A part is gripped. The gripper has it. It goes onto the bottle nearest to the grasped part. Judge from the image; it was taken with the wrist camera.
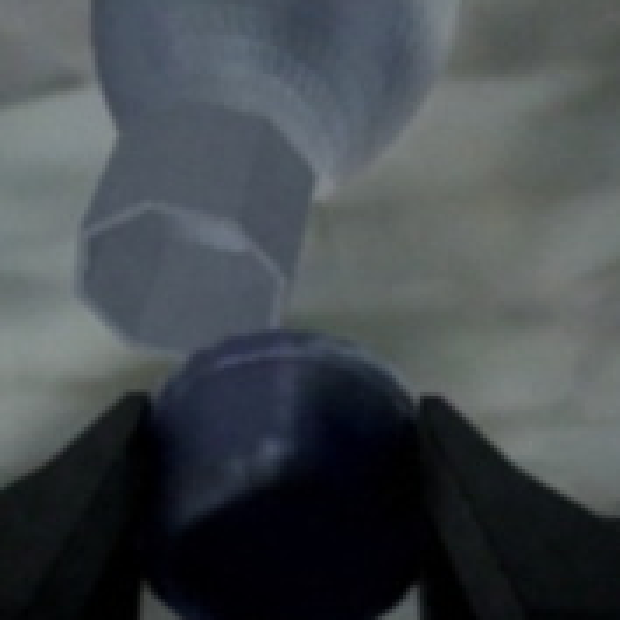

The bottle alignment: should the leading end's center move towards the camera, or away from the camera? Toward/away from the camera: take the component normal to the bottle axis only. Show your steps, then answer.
Leading end at x=285, y=414, bottle at x=179, y=286
Gap along the axis ≈ 9.9 mm
Pushed straight on, it lands at x=299, y=357
Its miss has a component of 36.1 px away from the camera
Scale that way ≈ 5.28 px/mm
Offset = 36.1 / 5.28 = 6.8 mm
=> towards
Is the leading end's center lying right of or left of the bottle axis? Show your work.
Leading end at x=285, y=414, bottle at x=179, y=286
Gap along the axis ≈ 9.9 mm
Pushed straight on, it lands at x=299, y=357
Its miss has a component of 135.0 px right
Scale that way ≈ 7.68 px/mm
Offset = 135.0 / 7.68 = 17.6 mm
=> right
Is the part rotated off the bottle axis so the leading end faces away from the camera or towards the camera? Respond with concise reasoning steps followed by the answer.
If it were straight, the part would be seen about 50° from end-on
It's seen about 48° from end-on
Its rear end leans 50 - 48 = 2° towards the camera, so its leading end points away from the camera
=> away
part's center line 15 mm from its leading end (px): x=282, y=509
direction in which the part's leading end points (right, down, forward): [-0.03, -0.58, 0.81]
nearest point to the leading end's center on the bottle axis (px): x=160, y=342
